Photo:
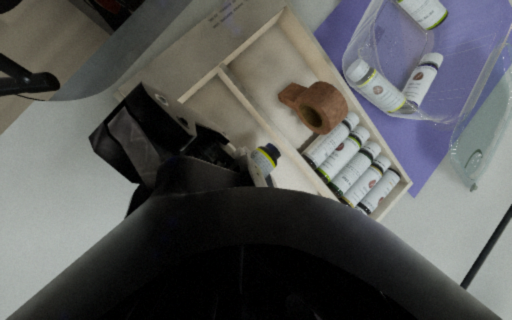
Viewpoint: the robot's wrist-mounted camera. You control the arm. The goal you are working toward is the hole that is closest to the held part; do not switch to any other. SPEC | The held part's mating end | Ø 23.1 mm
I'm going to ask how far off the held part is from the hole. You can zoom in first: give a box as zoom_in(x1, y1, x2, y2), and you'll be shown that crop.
zoom_in(230, 90, 360, 220)
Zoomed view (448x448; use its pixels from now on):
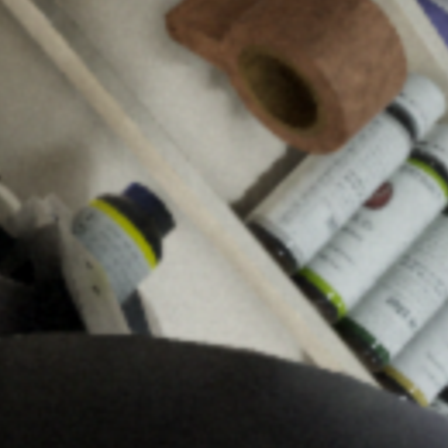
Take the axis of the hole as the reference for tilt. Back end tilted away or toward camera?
toward
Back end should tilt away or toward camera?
away
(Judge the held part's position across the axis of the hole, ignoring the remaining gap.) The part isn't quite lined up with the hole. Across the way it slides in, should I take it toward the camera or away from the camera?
away
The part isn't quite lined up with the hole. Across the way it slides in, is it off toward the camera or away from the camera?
toward
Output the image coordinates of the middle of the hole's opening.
(280, 92)
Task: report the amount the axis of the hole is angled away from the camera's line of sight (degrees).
62 degrees
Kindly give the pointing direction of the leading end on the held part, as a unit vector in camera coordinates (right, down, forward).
[0.71, -0.67, 0.22]
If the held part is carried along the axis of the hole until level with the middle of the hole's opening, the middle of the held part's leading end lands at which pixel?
(292, 80)
